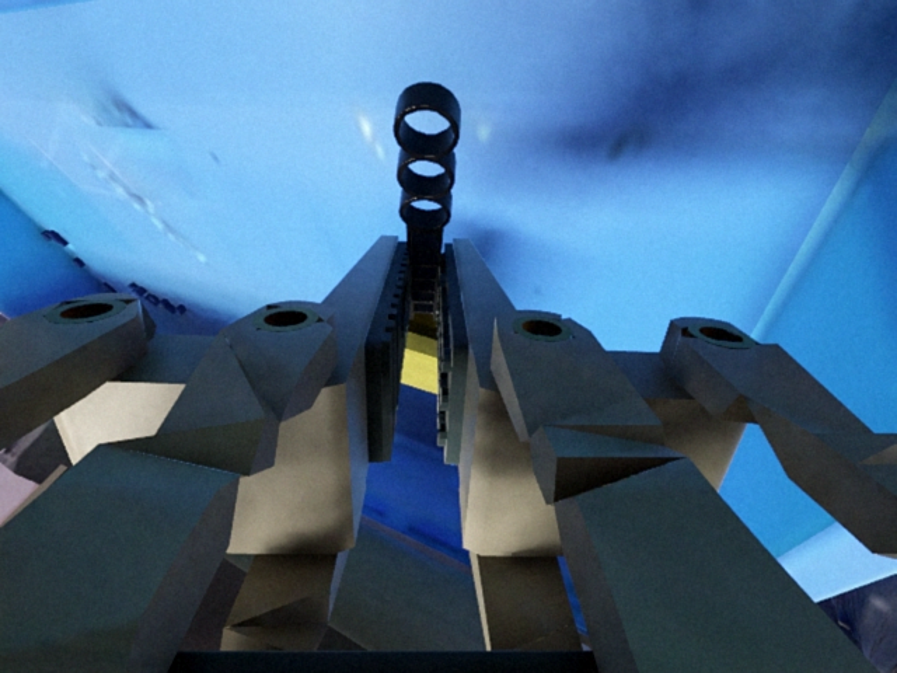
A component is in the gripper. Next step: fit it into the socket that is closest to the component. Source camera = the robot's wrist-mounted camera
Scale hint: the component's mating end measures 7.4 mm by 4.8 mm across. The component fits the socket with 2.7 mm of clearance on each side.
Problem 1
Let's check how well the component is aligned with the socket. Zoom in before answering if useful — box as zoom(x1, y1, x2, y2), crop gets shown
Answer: zoom(320, 230, 470, 380)
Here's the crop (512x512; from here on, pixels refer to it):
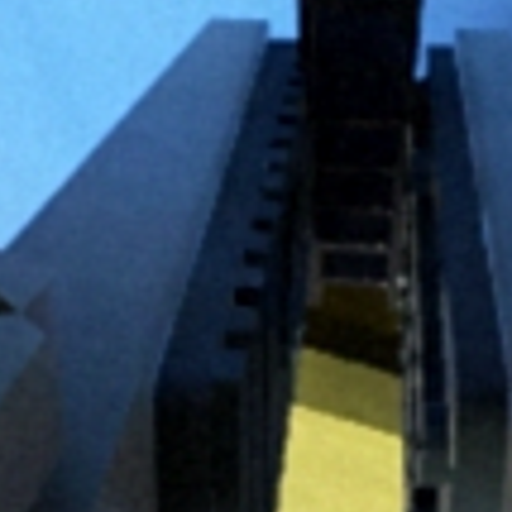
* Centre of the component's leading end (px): (355, 281)
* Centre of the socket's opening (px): (351, 303)
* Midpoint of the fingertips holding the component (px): (357, 180)
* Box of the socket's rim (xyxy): [260, 230, 440, 379]
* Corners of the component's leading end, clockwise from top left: (313, 252), (401, 259), (398, 310), (308, 304)
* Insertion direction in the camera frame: [-0.06, 0.34, 0.94]
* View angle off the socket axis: 22°
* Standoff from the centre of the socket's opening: 0.0036 m
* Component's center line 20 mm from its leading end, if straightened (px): (358, 169)
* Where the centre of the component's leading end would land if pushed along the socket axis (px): (355, 298)
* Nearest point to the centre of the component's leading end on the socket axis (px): (352, 286)

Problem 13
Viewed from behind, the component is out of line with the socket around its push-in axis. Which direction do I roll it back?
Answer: Clockwise

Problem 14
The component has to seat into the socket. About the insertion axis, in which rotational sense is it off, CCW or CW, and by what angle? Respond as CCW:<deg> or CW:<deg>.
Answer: CCW:14

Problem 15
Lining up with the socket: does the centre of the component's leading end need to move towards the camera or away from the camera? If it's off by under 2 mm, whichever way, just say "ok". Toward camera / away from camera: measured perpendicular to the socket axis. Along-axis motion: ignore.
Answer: ok
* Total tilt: 2°
